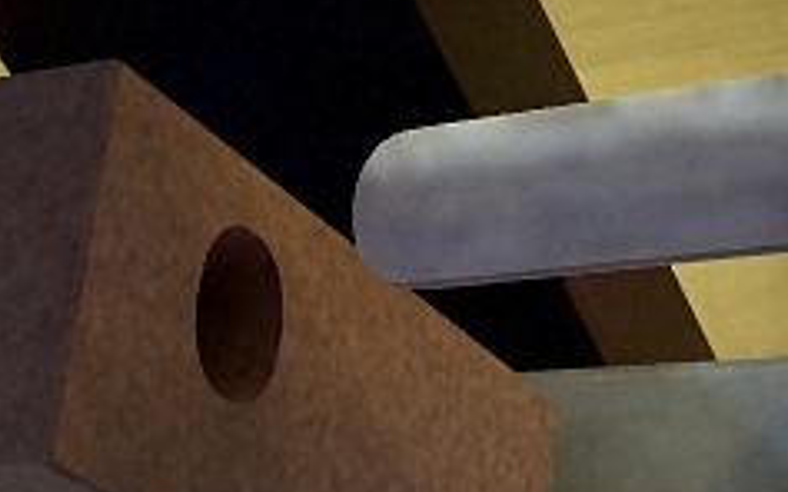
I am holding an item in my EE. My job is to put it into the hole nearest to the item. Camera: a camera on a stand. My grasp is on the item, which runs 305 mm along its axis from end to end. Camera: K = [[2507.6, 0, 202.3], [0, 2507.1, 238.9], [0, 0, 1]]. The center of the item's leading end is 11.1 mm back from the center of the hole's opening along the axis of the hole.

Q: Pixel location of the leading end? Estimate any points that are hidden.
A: [370, 215]
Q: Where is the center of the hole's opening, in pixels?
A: [240, 315]
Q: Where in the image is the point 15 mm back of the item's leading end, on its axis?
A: [556, 191]
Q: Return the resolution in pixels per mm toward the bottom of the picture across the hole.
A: 14.0
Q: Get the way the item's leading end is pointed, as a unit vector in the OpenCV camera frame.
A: [-0.77, 0.10, 0.63]
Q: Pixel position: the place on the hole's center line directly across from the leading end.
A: [374, 303]
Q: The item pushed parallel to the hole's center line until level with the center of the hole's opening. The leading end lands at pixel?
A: [237, 230]
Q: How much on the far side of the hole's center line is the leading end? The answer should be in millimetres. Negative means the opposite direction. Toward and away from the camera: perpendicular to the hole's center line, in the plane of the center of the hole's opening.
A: +0.8
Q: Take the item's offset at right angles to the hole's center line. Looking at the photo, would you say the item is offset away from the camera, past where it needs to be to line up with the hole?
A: Yes
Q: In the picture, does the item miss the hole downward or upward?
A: It misses upward in the picture.
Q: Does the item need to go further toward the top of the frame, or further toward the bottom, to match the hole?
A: Further toward the bottom
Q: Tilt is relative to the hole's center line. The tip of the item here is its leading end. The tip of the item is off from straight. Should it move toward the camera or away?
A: toward
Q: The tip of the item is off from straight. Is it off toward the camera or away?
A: away
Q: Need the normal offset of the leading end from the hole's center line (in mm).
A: 6.1
